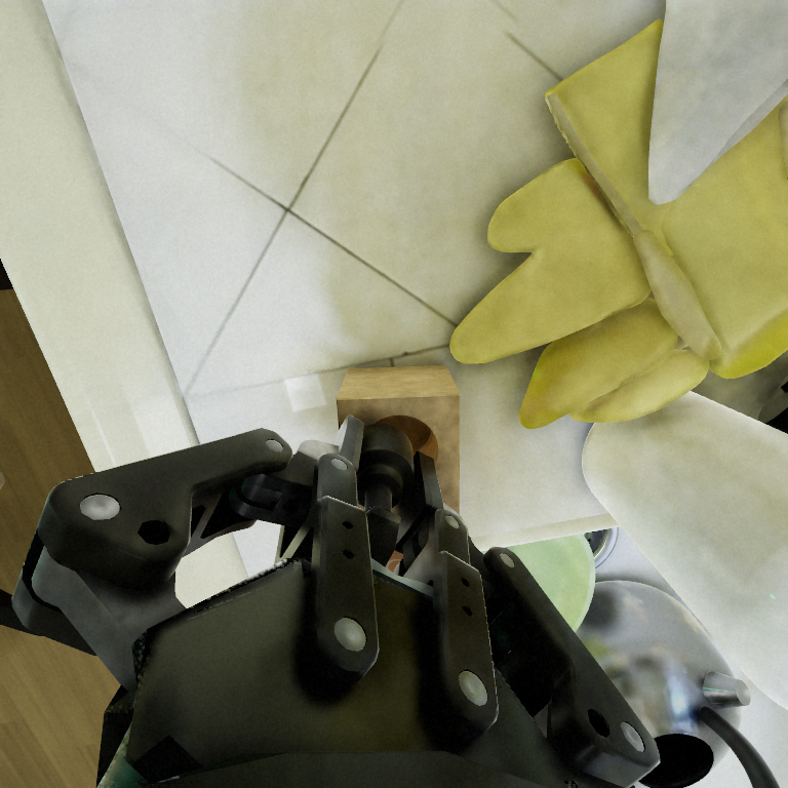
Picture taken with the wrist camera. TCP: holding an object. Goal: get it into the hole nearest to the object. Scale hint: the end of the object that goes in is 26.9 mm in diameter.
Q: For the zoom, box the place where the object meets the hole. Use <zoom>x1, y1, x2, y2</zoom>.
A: <zoom>290, 380, 500, 590</zoom>
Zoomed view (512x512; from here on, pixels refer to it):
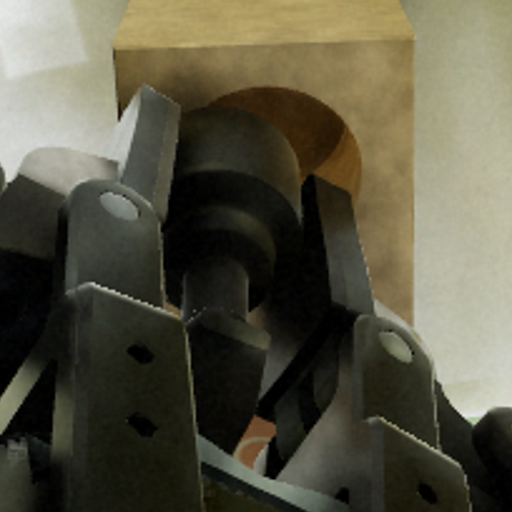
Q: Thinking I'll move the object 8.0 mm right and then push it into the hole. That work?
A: No. Tilt the object's tail end 3° closer to the camera, pivoting on its leading end. Then make that move, and push it straight in.
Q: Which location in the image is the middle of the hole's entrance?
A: (266, 175)
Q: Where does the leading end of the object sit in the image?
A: (218, 177)
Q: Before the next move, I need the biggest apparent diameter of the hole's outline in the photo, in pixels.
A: 192
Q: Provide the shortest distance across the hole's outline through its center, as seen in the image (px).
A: 172
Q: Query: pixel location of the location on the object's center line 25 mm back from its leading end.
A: (213, 258)
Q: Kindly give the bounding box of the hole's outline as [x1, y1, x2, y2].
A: [171, 86, 362, 259]
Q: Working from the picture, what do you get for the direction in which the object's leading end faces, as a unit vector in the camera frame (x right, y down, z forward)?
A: [0.00, -0.35, 0.94]
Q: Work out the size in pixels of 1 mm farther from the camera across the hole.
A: 5.4
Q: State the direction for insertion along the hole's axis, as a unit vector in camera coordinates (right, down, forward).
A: [0.00, -0.30, 0.95]
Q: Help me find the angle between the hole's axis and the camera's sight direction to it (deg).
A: 25
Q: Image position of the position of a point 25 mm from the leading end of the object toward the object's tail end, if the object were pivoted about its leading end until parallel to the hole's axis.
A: (214, 250)
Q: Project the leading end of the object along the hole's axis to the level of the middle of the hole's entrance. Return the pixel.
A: (219, 171)
